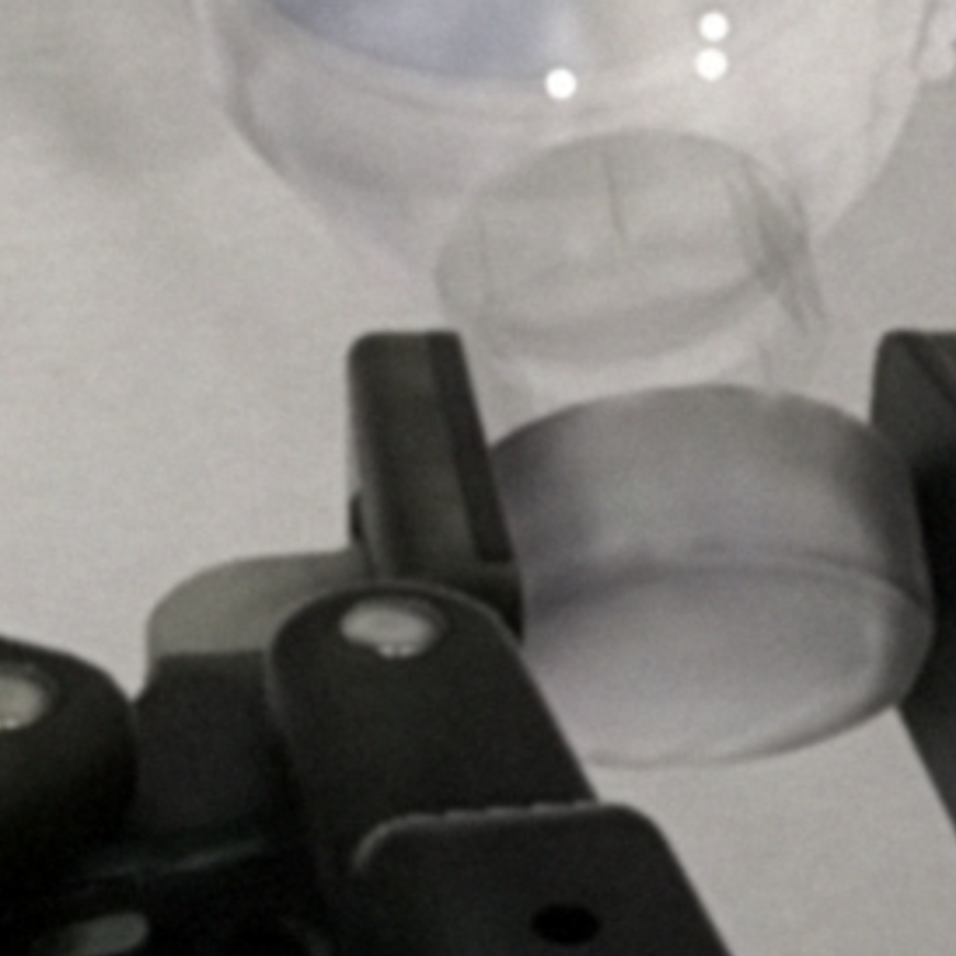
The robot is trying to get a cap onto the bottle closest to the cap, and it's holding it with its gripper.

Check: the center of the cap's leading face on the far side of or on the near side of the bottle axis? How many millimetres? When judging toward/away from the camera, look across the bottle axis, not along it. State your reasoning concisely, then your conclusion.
Leading end at [670, 502], bottle at [639, 367]
Gap along the axis ≈ 7.8 mm
Pushed straight on, it lands at [654, 412]
Its miss has a component of 46.8 px to the far side
Scale that way ≈ 10.49 px/mm
Offset = 46.8 / 10.49 = 4.5 mm
Final answer: 4.5 mm to the far side
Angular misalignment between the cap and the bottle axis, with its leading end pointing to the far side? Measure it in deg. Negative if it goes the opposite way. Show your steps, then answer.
Leading end at [670, 502]
10 mm back along its center line: [688, 645]
If it were straight, that would be at [692, 628]
The difference has a component of 18.8 px to the far side
At about 10.13 px/mm, that's 18.8 / 10.13 = 1.9 mm
Its rear end leans asin(1.9 / 10) = 11° that way, so its leading end points to the near side
Final answer: -11
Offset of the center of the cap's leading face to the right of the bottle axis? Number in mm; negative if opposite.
+0.4
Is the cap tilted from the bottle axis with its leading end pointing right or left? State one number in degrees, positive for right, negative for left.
+2
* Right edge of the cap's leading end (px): [909, 473]
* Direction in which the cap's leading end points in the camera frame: [-0.02, -0.81, 0.58]
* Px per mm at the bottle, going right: 15.8
